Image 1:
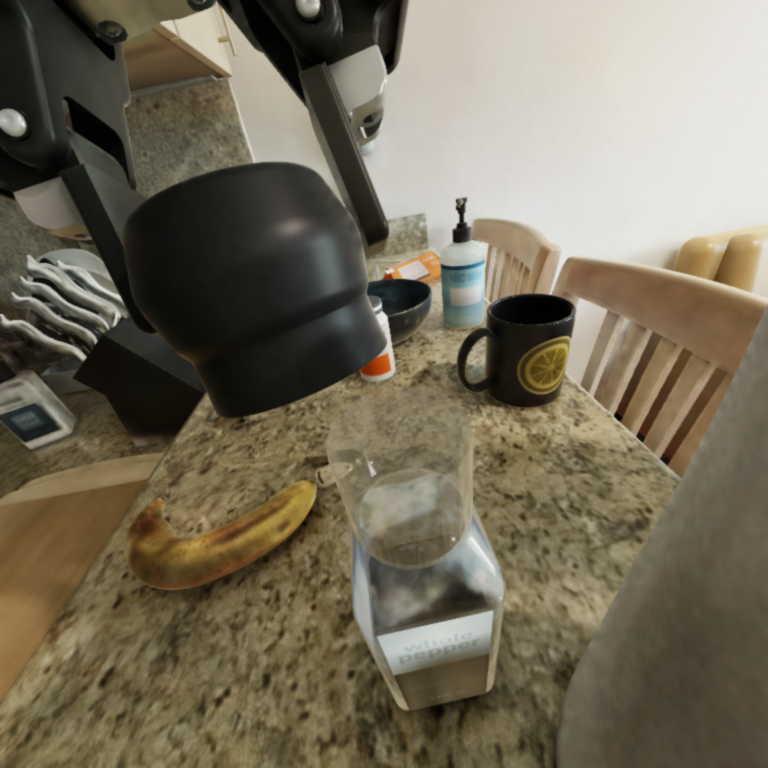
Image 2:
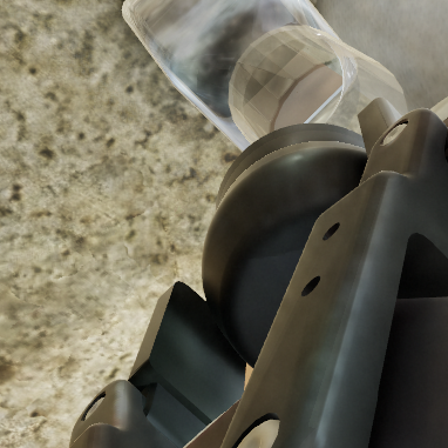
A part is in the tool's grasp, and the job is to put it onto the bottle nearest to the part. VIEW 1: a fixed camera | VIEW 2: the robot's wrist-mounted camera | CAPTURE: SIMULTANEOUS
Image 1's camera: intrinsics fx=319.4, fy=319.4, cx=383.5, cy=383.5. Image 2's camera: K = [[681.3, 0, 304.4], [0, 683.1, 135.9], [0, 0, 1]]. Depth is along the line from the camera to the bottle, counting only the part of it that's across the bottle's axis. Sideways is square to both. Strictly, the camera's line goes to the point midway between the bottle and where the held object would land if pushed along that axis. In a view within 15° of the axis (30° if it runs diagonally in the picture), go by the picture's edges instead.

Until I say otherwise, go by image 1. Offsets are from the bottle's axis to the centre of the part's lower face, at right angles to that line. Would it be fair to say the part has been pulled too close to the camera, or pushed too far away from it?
pushed

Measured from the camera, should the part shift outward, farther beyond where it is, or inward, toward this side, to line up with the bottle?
Inward

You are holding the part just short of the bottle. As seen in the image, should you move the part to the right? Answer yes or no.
Yes

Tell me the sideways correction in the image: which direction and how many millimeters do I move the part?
Right, 21.1 mm

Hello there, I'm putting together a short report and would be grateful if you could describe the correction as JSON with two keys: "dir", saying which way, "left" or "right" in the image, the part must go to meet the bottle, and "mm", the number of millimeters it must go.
{"dir": "right", "mm": 21.1}

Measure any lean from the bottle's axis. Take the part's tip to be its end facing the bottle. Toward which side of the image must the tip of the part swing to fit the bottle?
Left

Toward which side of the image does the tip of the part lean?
Right

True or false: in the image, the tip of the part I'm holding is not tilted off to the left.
True

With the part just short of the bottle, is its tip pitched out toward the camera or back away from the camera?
Out toward the camera

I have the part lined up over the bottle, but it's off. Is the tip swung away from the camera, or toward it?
Toward the camera.

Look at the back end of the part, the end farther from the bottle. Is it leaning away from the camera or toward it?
Away
